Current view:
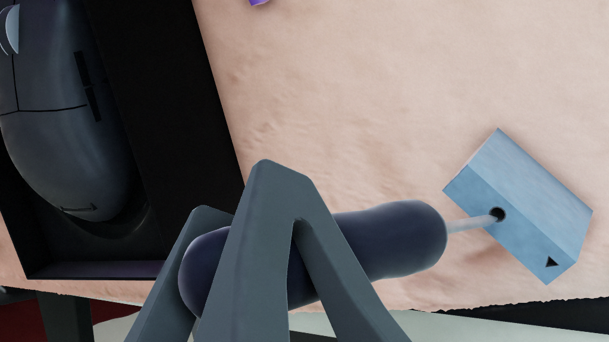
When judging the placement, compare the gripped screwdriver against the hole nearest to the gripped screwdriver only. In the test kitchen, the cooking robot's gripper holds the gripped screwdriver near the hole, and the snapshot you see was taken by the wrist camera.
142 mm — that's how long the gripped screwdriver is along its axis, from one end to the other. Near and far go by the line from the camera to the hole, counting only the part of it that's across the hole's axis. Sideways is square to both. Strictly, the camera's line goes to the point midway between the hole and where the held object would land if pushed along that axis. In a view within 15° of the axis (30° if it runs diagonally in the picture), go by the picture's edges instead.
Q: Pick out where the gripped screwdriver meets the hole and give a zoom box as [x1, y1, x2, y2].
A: [420, 180, 520, 280]
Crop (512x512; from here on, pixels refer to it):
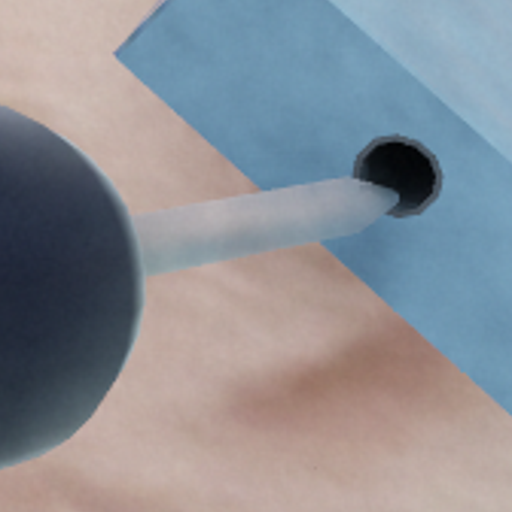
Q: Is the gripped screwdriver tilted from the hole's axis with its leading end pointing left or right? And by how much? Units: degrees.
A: right, 17°
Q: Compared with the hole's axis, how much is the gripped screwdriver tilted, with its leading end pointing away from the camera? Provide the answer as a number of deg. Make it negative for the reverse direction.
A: 11
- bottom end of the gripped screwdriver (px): (391,197)
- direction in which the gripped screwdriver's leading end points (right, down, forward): [0.63, -0.03, 0.78]
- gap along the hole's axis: 3.3 mm
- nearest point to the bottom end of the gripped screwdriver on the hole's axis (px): (386,194)
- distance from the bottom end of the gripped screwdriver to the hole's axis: 0.4 mm
